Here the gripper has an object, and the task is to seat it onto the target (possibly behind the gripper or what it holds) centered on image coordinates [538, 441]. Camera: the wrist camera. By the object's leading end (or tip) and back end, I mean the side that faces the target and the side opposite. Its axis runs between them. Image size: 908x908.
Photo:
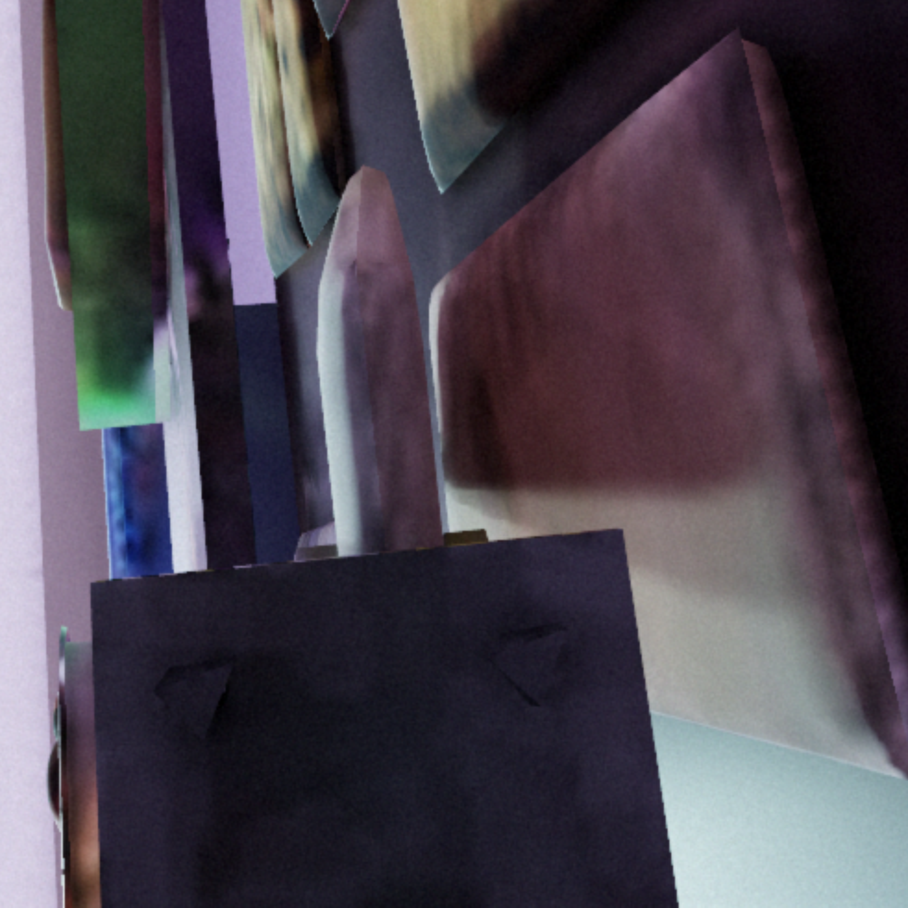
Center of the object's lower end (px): [425, 450]
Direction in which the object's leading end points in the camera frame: [0.99, -0.10, -0.01]
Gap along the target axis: 25.1 mm
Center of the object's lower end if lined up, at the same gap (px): [414, 454]
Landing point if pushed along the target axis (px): [553, 436]

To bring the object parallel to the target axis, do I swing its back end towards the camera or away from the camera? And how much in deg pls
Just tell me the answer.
Towards, 15 degrees

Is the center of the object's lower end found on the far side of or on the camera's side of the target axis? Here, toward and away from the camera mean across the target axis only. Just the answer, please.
Camera's side

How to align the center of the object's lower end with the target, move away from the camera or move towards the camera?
Away

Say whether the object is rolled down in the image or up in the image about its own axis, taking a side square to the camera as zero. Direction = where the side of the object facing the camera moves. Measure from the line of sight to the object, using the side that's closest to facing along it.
Down

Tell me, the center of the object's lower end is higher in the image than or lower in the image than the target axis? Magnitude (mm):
Higher, 0.6 mm

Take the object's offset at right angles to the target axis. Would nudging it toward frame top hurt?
Yes

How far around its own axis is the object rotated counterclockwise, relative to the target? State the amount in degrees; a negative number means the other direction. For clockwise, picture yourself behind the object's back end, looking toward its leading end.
-21

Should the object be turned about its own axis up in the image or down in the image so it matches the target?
Up
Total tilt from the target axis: 15 degrees
